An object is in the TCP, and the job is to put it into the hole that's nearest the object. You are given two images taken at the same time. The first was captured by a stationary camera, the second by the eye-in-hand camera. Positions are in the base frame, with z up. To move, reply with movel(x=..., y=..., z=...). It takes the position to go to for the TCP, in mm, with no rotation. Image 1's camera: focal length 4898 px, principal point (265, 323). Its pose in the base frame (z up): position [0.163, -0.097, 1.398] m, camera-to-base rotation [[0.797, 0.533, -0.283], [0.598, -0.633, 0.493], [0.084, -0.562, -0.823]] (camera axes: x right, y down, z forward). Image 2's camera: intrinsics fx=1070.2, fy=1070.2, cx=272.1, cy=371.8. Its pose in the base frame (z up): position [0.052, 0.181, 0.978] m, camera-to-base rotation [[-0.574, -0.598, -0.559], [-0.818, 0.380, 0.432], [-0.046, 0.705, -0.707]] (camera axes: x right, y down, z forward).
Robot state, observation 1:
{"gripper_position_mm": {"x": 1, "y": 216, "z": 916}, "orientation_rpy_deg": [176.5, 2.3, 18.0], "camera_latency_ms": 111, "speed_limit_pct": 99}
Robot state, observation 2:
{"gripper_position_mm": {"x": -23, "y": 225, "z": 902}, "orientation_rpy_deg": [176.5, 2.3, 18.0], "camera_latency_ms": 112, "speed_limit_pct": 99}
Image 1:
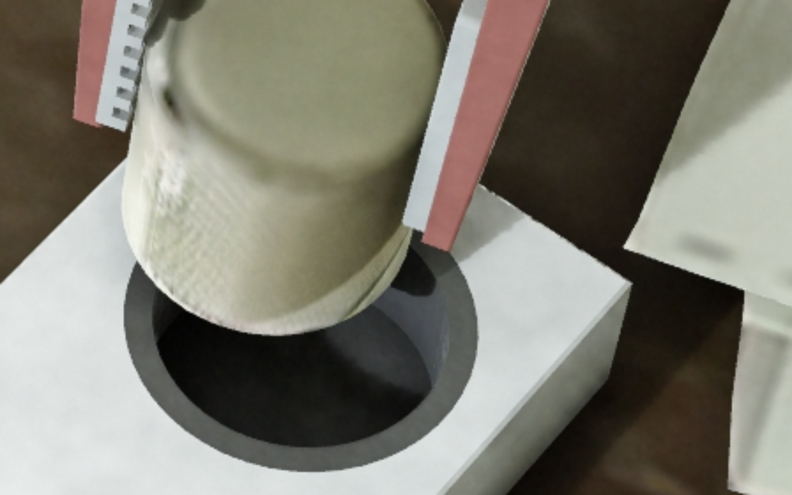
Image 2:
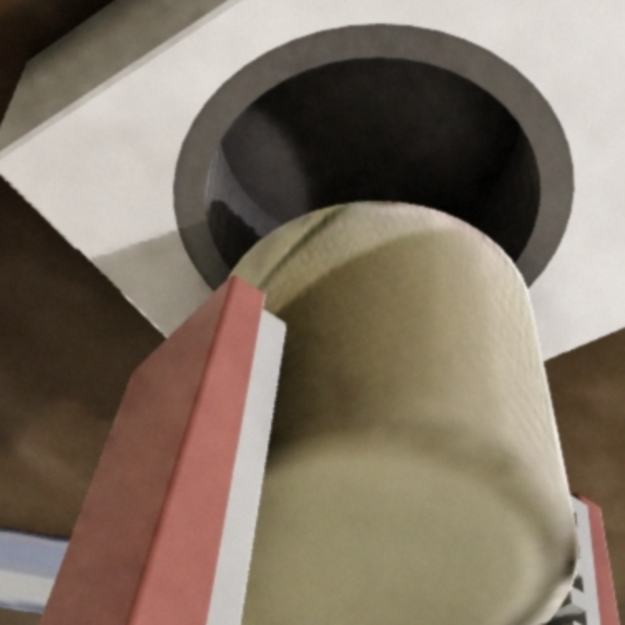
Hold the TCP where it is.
movel(x=-23, y=225, z=902)
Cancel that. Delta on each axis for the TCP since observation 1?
{"x": -24, "y": 9, "z": -14}
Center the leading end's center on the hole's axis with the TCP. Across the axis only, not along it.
movel(x=-11, y=218, z=902)
